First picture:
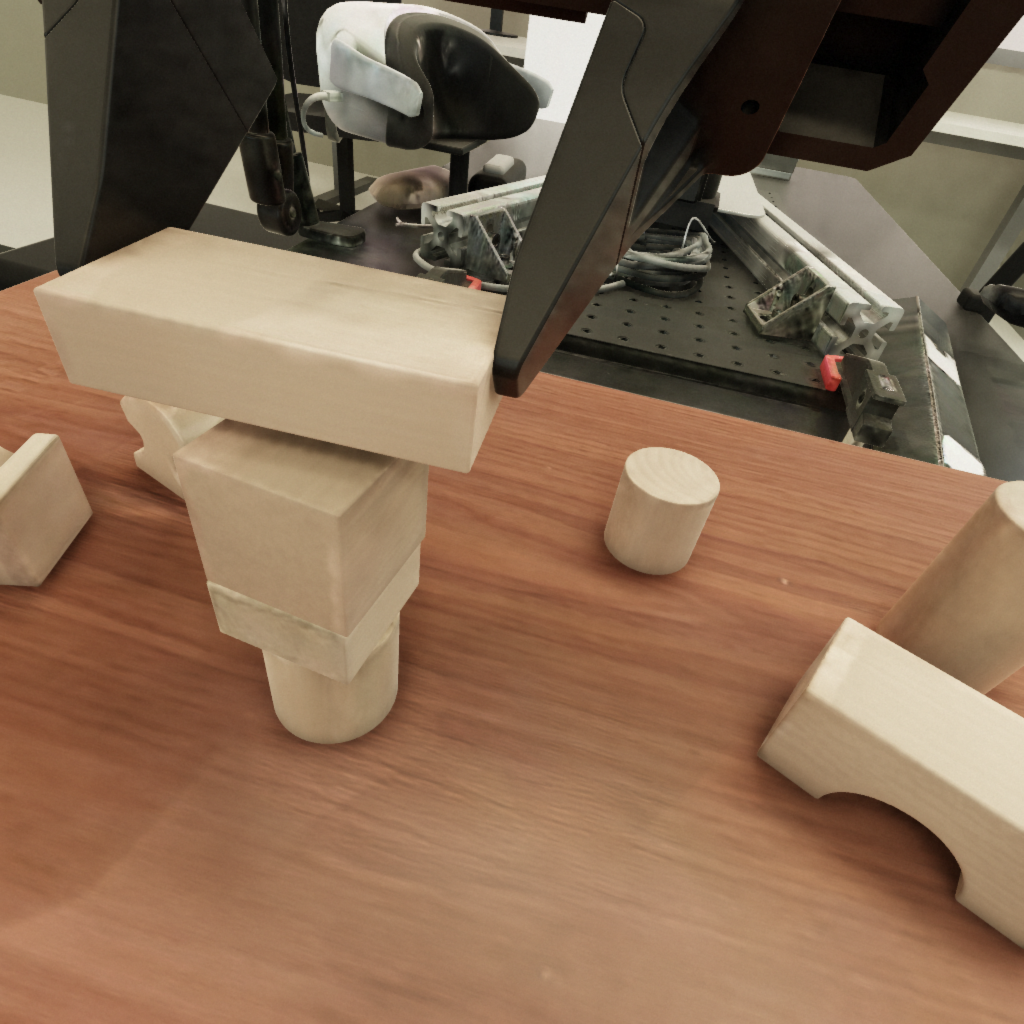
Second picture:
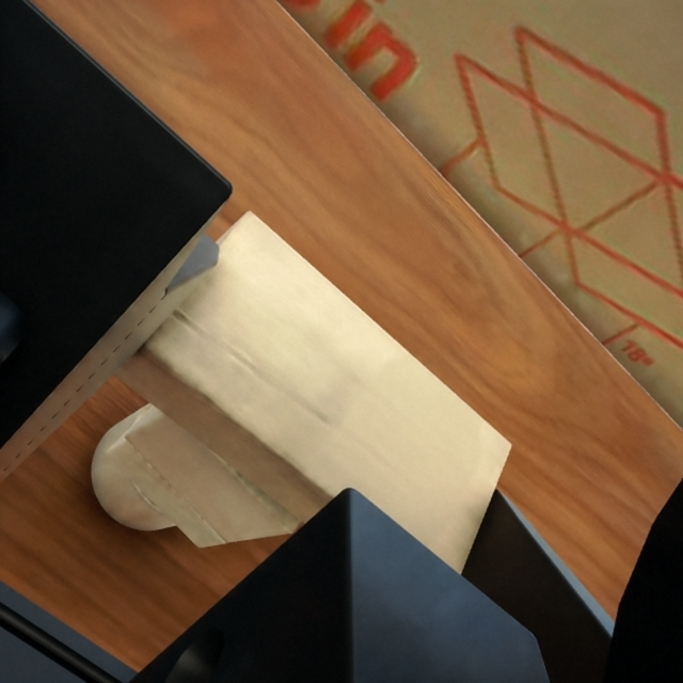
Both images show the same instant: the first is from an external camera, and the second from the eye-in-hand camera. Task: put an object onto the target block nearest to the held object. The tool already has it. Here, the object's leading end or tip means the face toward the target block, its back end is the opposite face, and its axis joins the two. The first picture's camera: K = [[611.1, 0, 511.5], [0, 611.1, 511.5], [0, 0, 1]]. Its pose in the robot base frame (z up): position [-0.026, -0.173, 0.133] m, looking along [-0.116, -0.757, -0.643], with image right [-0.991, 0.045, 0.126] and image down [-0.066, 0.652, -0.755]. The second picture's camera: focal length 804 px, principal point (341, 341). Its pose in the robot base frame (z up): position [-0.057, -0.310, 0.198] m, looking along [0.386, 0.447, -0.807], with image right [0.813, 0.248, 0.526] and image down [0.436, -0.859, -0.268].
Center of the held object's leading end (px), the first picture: (309, 380)
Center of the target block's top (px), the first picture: (312, 435)
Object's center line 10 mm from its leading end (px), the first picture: (303, 321)
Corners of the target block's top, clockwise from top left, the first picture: (167, 454), (287, 373), (434, 419), (344, 516)
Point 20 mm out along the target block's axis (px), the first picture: (300, 319)
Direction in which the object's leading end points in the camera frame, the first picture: [-0.12, 0.74, 0.66]
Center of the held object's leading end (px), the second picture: (305, 421)
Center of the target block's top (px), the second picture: (285, 414)
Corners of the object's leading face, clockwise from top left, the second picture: (212, 244), (460, 459), (399, 598), (110, 373)
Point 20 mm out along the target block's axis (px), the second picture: (345, 389)
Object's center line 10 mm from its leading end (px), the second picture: (337, 408)
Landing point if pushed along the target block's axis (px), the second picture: (282, 430)
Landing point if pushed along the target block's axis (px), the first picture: (314, 425)
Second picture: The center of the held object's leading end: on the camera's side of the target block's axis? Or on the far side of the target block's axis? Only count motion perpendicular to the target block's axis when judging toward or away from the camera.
Camera's side
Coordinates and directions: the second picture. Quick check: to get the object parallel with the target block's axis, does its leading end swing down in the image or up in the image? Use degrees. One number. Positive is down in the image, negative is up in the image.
-0.7
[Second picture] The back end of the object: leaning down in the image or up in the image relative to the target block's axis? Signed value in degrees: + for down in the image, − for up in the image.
-0.7
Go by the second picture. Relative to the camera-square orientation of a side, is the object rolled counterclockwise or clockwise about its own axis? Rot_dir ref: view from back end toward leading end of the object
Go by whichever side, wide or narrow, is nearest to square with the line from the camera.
Counterclockwise
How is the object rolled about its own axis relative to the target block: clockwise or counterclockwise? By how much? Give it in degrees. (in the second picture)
Counterclockwise, 8.1 degrees
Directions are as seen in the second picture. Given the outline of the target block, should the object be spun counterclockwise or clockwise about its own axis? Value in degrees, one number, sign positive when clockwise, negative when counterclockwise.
8.1
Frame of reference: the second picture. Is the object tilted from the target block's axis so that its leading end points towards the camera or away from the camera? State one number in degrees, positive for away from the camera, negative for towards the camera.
-1.0
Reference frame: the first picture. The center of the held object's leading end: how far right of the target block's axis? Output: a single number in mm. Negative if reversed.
0.4
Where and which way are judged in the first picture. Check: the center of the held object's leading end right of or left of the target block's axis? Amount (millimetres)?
Right, 0.4 mm
